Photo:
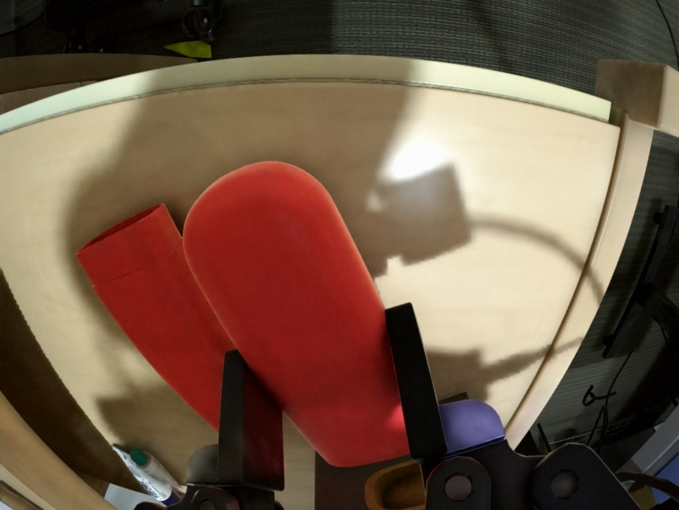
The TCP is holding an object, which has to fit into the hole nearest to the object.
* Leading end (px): [376, 439]
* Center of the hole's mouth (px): [422, 482]
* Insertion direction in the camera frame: [0.35, 0.82, 0.45]
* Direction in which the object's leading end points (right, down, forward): [0.34, 0.81, 0.48]
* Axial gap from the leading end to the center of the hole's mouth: 30.2 mm
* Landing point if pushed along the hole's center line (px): [394, 468]
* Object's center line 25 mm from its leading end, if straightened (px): [355, 405]
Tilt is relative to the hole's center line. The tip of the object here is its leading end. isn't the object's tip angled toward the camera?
no
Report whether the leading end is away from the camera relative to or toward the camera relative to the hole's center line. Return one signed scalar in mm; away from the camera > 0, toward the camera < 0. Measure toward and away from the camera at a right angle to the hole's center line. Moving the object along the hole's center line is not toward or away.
+12.9
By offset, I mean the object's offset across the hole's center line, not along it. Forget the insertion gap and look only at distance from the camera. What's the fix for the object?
Move it toward the camera.
